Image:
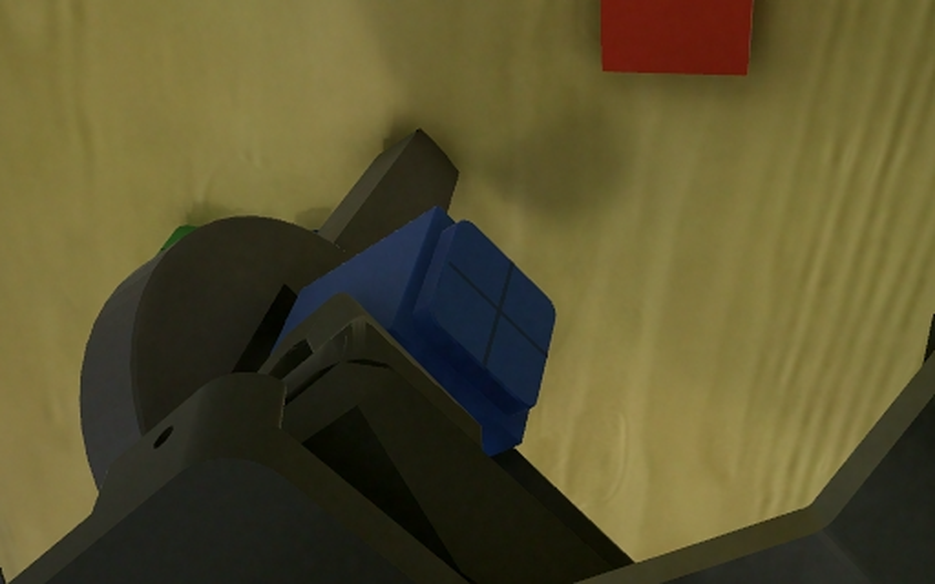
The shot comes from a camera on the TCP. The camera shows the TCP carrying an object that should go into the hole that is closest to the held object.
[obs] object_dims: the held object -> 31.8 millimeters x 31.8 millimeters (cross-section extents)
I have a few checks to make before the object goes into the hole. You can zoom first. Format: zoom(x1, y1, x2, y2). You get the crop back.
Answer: zoom(170, 34, 720, 584)
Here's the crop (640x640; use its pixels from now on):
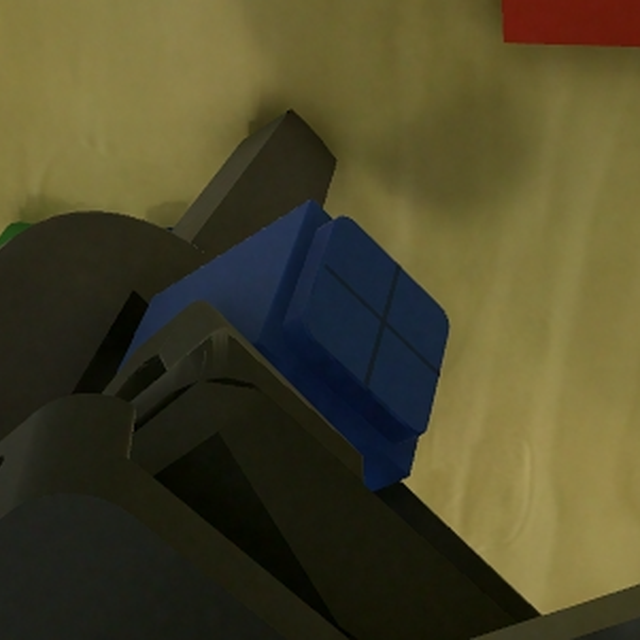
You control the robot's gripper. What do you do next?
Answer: Twist the object 4° clockwise, as seen from its rear end. Then guide it straight in.
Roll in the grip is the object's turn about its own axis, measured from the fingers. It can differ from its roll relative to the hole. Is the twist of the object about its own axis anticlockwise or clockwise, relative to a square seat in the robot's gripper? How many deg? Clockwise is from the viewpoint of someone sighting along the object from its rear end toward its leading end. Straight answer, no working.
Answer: 1° anticlockwise
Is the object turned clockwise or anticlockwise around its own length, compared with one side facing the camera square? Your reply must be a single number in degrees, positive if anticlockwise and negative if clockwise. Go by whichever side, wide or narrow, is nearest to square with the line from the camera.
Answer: 31
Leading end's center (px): [191, 421]
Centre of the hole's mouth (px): [169, 431]
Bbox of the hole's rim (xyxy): [46, 288, 272, 583]
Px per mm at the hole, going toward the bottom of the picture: 6.0
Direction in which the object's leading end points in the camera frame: [-0.72, 0.39, 0.58]
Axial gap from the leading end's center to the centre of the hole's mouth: 5.6 mm
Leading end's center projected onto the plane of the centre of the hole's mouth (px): [169, 432]
